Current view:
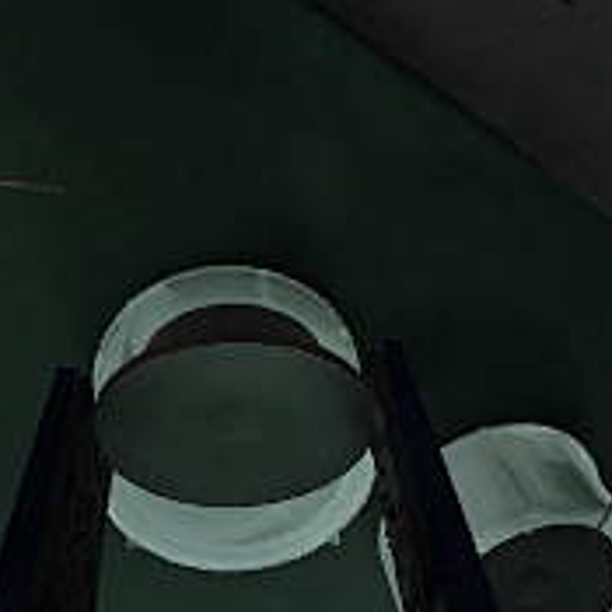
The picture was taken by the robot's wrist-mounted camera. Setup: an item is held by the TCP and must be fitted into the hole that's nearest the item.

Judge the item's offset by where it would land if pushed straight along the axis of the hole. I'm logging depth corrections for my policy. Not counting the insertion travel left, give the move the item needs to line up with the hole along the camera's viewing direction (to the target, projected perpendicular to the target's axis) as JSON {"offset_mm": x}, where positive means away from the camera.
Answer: {"offset_mm": 30.3}

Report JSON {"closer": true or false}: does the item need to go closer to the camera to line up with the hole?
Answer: {"closer": false}

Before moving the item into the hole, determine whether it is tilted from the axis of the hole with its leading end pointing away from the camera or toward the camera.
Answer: toward

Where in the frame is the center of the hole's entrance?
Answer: (235, 467)

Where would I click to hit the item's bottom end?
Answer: (231, 356)

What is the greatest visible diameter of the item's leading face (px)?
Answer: 169 px

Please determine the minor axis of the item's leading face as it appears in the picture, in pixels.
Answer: 110 px

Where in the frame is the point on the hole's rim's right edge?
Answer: (351, 453)

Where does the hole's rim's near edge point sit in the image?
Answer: (224, 368)

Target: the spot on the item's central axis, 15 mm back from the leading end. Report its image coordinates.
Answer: (234, 416)

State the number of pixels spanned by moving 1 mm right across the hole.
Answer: 4.7

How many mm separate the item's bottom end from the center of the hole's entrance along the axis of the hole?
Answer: 5.2 mm

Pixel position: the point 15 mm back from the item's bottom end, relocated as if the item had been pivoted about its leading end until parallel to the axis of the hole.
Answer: (236, 394)

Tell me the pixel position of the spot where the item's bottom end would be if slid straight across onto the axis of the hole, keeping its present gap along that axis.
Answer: (237, 480)

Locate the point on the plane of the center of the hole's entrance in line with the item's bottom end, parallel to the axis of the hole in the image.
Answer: (230, 344)

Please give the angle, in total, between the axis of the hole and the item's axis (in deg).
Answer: 21°
